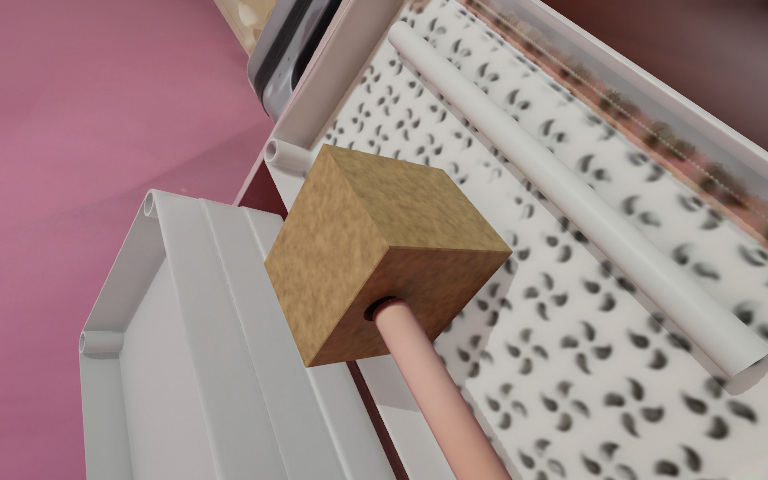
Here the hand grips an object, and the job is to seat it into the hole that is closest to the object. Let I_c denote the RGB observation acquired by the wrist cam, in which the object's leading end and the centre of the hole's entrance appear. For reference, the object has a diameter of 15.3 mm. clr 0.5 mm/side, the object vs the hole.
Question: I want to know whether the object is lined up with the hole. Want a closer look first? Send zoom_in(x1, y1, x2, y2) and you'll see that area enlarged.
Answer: zoom_in(350, 280, 510, 440)
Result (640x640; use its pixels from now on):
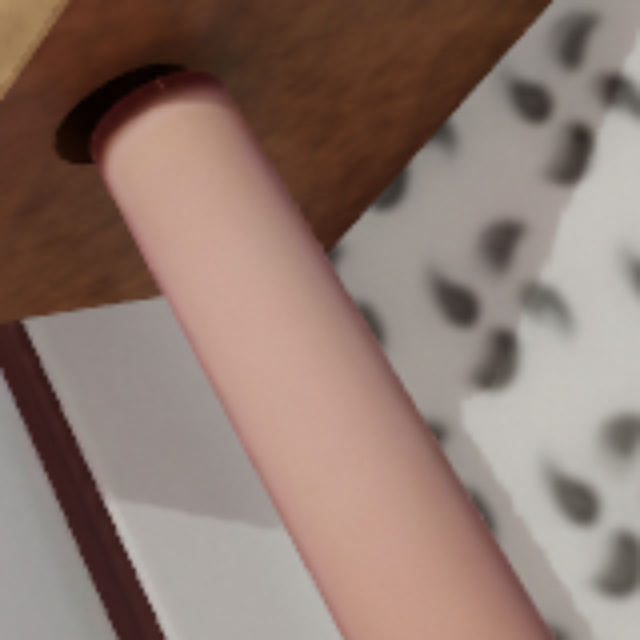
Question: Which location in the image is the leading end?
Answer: (158, 121)
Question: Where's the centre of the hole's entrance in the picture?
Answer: (126, 114)
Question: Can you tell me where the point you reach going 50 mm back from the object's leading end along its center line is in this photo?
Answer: (409, 570)
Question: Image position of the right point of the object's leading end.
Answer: (224, 84)
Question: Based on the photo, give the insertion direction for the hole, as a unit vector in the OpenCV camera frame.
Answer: [-0.44, -0.70, 0.56]
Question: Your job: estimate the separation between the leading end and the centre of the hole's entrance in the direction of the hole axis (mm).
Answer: 3 mm
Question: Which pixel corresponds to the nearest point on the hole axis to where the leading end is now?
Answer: (137, 134)
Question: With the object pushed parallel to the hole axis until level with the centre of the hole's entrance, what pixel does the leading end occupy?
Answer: (147, 101)
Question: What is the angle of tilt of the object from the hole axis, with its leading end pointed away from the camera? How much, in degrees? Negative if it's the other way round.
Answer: +4
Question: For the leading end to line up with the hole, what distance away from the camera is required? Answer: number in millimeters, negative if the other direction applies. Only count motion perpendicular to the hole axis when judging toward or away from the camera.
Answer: 0
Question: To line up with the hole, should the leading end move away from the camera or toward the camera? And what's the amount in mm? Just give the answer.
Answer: 0 mm
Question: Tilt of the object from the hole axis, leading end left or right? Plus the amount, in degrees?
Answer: right, 1°
